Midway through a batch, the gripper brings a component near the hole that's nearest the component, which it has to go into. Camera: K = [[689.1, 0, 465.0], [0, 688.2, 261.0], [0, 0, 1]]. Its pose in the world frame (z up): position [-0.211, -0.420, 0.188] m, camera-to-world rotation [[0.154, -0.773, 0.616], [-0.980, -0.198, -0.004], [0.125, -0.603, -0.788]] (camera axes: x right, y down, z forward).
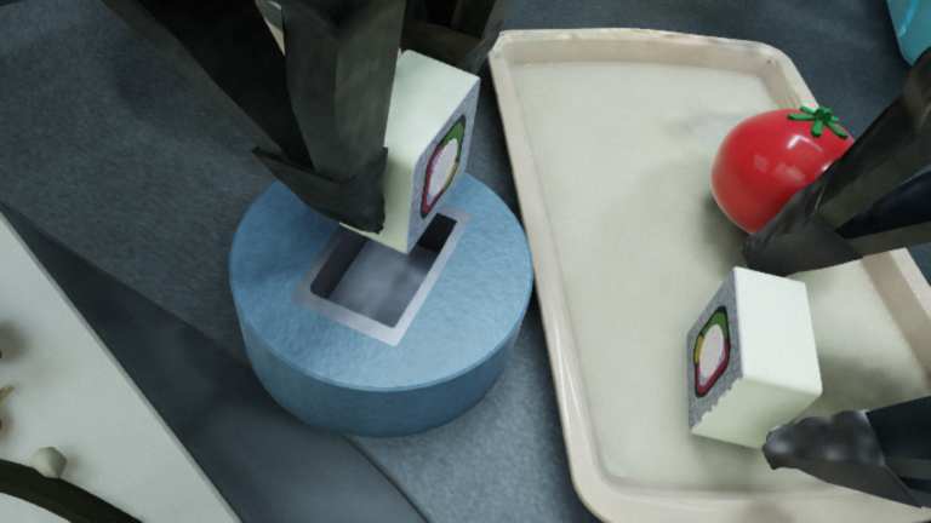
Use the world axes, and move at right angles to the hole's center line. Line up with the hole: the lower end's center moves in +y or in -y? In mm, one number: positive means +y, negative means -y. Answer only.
2

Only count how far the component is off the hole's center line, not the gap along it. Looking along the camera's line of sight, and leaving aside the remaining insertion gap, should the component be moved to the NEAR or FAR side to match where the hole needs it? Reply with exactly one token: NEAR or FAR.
NEAR

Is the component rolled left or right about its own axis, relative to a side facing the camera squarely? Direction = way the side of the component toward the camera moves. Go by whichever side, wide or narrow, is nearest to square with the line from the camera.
Left

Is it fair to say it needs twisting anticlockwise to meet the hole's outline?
Yes

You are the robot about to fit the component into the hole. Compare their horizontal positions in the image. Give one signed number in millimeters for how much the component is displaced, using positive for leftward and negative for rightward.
-4 mm

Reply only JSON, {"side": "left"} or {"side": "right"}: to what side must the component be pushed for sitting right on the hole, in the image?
{"side": "left"}

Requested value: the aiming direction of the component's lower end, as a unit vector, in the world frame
[0.00, 0.00, -1.00]

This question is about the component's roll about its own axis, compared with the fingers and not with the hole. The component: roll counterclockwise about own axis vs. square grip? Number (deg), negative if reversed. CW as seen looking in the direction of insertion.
5

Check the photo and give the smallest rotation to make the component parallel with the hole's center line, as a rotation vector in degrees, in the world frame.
[0, 0, 0]

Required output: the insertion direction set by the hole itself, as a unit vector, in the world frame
[0.00, 0.00, -1.00]
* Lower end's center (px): (403, 198)
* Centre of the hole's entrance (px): (385, 253)
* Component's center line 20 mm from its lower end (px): (407, 145)
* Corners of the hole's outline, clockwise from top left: (377, 188), (458, 221), (395, 329), (304, 290)
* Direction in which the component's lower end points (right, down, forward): [-0.13, 0.60, 0.79]
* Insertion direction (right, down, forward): [-0.13, 0.60, 0.79]
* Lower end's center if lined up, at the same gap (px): (387, 220)
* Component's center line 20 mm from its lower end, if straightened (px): (407, 145)
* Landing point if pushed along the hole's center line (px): (400, 232)
